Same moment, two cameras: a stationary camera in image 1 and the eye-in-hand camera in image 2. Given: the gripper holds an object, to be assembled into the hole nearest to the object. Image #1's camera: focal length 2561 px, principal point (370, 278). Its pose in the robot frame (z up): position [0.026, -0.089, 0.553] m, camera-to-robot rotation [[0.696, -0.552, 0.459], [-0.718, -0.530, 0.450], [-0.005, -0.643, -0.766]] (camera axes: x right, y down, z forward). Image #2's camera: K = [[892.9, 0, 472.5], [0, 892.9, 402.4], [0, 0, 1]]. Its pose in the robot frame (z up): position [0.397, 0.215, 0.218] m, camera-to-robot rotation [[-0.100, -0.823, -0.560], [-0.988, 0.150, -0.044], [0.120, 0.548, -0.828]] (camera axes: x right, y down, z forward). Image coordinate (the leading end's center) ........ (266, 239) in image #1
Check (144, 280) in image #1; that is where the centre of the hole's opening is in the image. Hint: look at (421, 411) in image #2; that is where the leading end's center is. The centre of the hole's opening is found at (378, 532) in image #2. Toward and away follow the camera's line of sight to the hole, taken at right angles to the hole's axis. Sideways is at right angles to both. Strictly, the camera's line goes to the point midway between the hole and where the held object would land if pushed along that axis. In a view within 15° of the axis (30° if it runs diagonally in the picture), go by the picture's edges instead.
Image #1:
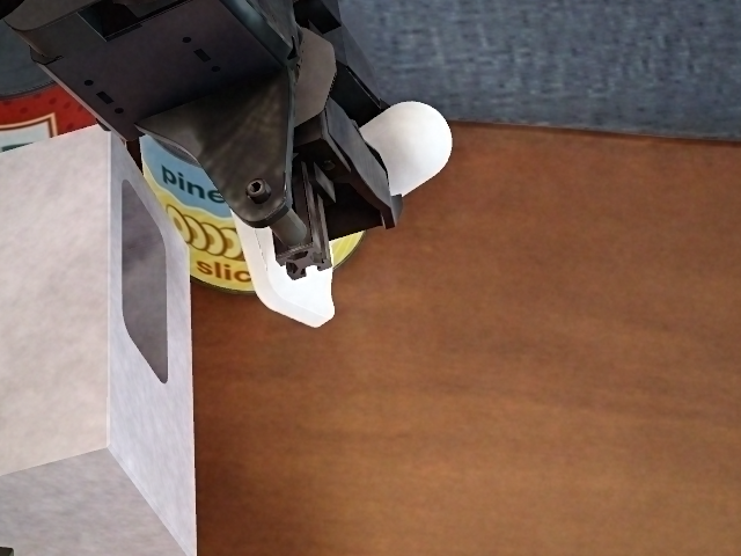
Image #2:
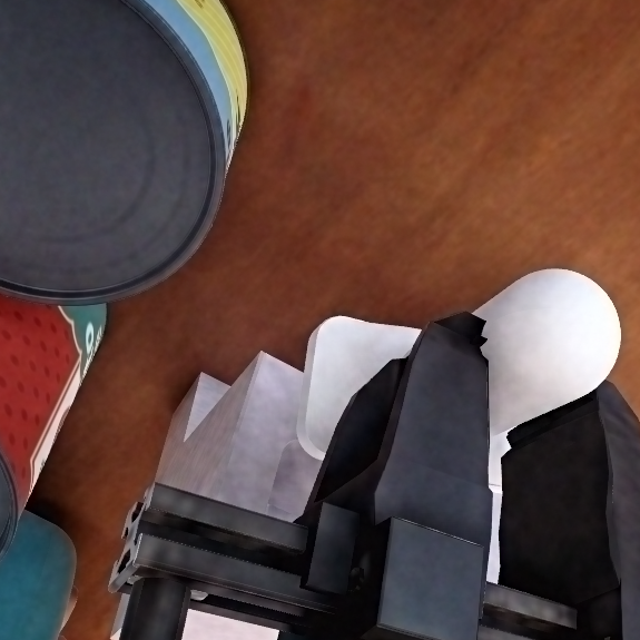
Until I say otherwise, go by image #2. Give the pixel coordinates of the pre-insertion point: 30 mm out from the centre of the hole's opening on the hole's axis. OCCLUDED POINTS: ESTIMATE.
(464, 467)

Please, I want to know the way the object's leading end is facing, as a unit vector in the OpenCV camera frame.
[-0.47, 0.23, 0.85]

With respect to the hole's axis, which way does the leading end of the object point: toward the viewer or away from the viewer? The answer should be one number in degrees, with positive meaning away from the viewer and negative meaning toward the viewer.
20

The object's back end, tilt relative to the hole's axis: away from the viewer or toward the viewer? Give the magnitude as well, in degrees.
toward, 20°

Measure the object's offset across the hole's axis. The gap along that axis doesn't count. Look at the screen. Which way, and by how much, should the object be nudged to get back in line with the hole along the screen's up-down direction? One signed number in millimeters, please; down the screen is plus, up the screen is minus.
+13 mm

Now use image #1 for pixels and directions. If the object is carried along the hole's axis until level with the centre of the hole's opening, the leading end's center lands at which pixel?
(158, 270)

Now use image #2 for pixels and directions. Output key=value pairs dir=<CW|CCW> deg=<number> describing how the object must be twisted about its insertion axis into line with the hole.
dir=CW deg=13

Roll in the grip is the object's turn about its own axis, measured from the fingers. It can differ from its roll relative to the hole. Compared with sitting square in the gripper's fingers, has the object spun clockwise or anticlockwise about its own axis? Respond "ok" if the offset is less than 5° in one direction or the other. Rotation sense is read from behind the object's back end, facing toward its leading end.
anticlockwise

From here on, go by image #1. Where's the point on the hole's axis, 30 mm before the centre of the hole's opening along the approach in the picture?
(260, 248)

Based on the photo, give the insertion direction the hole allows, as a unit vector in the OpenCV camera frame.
[-0.94, 0.26, 0.21]

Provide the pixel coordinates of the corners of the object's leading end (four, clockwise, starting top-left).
(209, 146), (275, 178), (324, 333), (257, 305)

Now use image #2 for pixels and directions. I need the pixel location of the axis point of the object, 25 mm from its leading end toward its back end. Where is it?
(485, 378)

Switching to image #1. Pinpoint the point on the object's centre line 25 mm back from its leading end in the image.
(343, 186)

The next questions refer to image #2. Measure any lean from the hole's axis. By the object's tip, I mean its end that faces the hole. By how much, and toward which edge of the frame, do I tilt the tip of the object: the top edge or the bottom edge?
7° toward the bottom edge

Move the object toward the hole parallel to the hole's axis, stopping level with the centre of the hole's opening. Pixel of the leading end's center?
(344, 478)

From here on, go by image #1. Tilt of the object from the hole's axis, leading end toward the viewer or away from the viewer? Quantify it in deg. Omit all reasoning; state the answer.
away, 13°
